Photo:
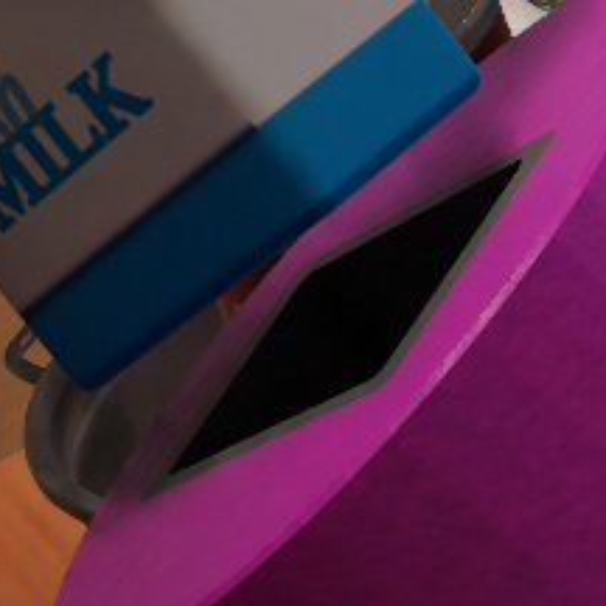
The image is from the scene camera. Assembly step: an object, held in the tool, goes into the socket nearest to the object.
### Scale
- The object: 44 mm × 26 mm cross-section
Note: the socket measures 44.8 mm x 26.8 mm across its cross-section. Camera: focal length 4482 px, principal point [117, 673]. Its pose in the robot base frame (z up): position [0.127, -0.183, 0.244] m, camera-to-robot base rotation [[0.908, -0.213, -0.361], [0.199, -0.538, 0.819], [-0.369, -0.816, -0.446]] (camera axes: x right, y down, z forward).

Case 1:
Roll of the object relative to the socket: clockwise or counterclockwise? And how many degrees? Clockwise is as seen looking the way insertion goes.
12.7° counterclockwise
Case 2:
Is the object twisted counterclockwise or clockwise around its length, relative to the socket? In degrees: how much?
12.7° counterclockwise
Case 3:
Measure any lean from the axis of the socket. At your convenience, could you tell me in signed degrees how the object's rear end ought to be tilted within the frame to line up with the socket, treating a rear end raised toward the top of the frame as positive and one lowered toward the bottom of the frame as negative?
-10.5°
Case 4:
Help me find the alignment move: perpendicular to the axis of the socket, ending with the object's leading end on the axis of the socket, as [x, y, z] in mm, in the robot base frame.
[-0.9, -2.3, -0.5]
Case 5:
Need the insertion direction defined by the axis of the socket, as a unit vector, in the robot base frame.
[0.46, 0.00, -0.89]
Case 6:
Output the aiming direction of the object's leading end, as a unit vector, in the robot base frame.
[0.38, -0.24, -0.90]
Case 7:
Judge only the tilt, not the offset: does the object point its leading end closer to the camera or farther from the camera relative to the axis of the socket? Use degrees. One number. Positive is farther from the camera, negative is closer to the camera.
-10.1
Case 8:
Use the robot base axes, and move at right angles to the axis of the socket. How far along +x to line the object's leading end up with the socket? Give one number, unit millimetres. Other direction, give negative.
-1
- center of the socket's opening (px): [339, 322]
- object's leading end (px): [283, 245]
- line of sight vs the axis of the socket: 77.6°
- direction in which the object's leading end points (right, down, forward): [0.62, 0.78, 0.07]
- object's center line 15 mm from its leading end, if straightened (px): [162, 139]
